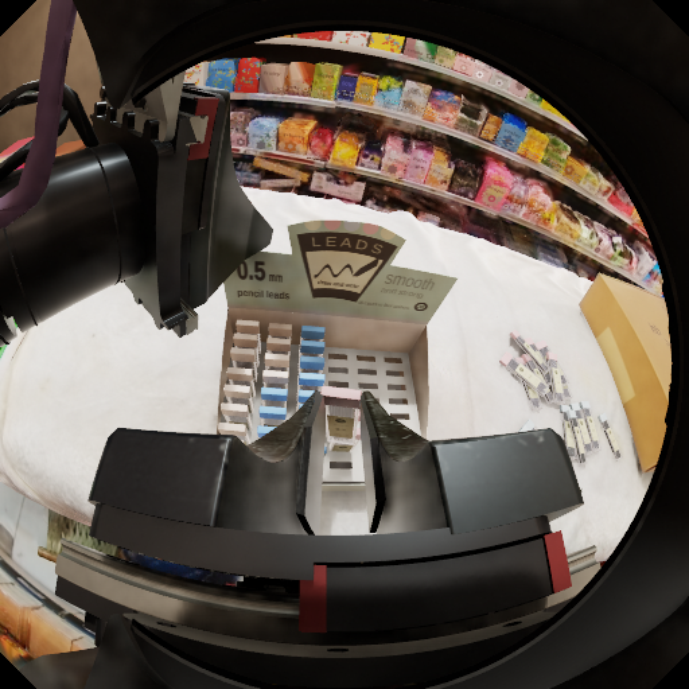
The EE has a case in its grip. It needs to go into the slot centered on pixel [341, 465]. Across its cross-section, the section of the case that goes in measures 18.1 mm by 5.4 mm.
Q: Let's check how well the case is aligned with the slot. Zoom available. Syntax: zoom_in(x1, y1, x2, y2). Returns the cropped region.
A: zoom_in(270, 390, 410, 530)
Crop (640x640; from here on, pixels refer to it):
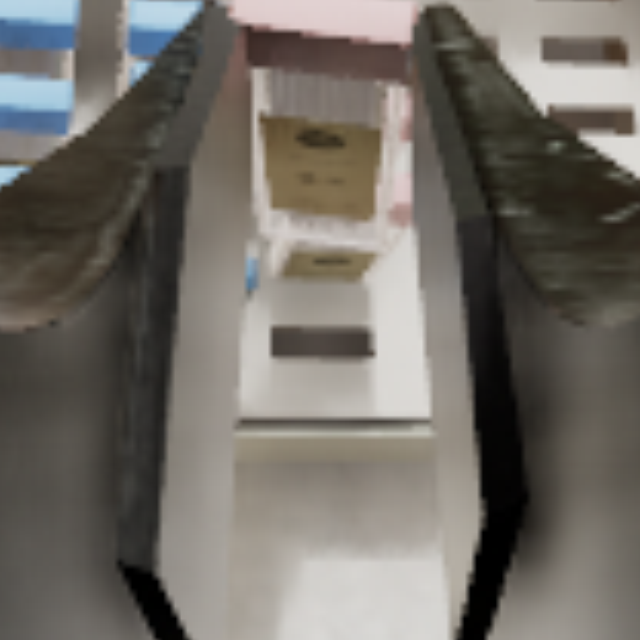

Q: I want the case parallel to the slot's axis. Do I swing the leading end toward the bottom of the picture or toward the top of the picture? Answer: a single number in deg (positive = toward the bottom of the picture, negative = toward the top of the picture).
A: +1

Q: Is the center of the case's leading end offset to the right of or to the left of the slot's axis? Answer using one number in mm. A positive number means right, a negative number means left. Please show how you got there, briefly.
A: Leading end at [324, 228], slot at [322, 343]
Gap along the axis ≈ 39.1 mm
Pushed straight in, it lands at [284, 296]
Its miss has a component of 38.4 px left
Scale that way ≈ 5.91 px/mm
Offset = 38.4 / 5.91 = 6.5 mm
Answer: -6.5

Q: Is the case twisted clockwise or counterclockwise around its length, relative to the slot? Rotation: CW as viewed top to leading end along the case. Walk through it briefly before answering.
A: Across its leading end, its midline runs from [262, 220] to [386, 236]
Matched to the slot, that would run from [261, 229] to [387, 226]
So it's rolled about 9° clockwise
Answer: clockwise

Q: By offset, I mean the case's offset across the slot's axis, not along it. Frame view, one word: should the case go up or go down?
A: down

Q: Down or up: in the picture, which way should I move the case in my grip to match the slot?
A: down

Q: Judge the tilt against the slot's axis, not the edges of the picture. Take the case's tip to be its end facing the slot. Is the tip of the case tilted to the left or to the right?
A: The tip is tilted to the right.

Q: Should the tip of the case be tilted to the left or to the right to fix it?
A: The tip should be tilted to the left.

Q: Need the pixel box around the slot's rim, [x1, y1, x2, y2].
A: [269, 326, 374, 360]

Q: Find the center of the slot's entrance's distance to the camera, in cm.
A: 24.8 cm

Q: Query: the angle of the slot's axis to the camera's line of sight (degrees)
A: 16

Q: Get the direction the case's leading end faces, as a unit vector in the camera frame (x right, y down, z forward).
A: [-0.01, 0.56, 0.83]

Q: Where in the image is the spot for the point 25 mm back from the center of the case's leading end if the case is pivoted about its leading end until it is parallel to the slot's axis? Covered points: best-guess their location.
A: [357, 171]

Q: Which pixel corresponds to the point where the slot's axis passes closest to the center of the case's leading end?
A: [369, 283]
